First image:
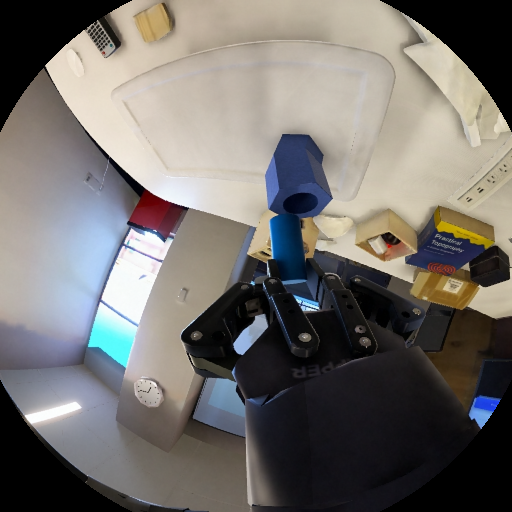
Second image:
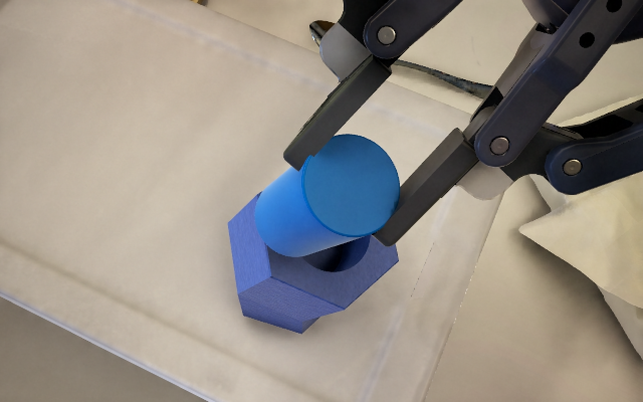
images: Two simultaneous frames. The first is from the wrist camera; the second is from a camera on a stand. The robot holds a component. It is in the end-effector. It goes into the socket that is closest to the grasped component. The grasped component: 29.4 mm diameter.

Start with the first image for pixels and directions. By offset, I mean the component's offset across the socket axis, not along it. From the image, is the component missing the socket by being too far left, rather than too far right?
Yes

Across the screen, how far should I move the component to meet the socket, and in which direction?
17.8 mm to the right

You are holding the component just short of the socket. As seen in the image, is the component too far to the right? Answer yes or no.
No

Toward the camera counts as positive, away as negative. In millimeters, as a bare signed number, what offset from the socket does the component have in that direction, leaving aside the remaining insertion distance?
-7.0

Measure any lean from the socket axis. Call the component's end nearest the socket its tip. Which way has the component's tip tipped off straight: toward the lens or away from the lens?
Toward the lens, by 6°.

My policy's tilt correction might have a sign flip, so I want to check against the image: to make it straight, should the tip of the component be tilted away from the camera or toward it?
The tip should be tilted away from the camera.
